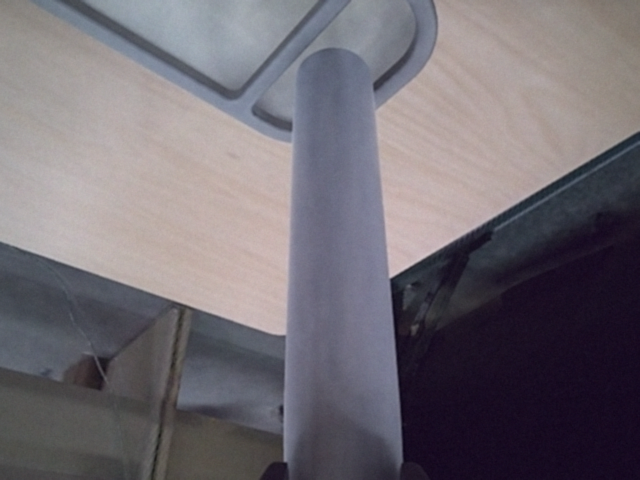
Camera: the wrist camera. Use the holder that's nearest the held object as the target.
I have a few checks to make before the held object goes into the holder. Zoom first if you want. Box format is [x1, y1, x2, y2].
[150, 0, 490, 340]
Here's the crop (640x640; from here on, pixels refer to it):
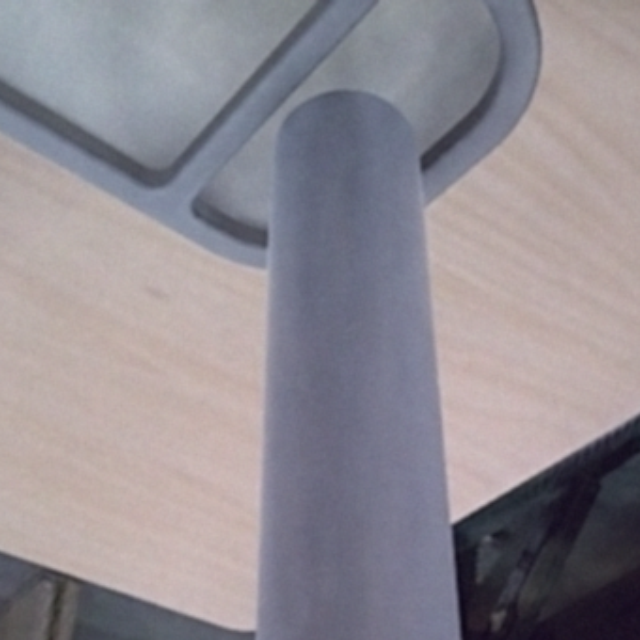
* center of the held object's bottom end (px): (345, 146)
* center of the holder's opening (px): (355, 141)
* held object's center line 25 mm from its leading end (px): (347, 248)
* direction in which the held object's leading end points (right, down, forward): [0.00, -0.80, 0.59]
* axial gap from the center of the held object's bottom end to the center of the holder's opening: 4 mm
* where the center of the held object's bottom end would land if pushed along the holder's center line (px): (345, 132)
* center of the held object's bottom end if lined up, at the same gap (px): (355, 155)
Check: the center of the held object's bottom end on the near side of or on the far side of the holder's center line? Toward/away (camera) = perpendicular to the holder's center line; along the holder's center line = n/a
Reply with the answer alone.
near side
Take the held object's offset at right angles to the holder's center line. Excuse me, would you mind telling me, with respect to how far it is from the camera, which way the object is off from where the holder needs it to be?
Too near the camera
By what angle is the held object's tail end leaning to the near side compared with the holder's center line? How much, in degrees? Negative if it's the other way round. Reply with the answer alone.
+1
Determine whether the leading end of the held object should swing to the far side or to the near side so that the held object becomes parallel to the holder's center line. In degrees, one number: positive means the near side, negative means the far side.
+1
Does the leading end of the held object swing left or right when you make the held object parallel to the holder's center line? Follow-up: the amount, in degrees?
1 deg right
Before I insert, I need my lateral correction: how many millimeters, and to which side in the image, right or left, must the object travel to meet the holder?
2 mm, right
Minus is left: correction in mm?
2 mm
